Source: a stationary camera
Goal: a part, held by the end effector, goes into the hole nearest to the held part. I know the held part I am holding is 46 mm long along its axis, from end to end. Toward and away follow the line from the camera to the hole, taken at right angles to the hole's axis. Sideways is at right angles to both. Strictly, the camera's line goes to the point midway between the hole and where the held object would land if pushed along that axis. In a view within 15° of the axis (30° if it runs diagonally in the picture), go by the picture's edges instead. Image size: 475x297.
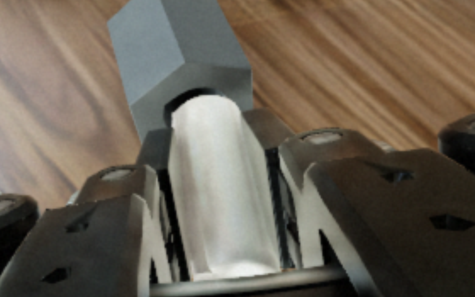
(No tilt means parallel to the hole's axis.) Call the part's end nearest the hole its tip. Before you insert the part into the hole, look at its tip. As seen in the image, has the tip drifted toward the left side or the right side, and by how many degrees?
The right side, 8 degrees

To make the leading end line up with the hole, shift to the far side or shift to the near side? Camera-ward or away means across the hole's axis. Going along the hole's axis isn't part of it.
Far side

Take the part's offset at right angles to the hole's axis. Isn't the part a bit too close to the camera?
Yes

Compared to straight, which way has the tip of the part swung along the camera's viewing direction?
Away from the camera

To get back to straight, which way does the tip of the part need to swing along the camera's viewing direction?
Toward the camera
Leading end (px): (204, 116)
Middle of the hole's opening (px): (193, 111)
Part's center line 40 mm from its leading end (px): (230, 256)
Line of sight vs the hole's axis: 50°
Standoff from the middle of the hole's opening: 12 mm
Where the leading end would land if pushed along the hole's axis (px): (192, 86)
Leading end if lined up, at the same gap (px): (205, 141)
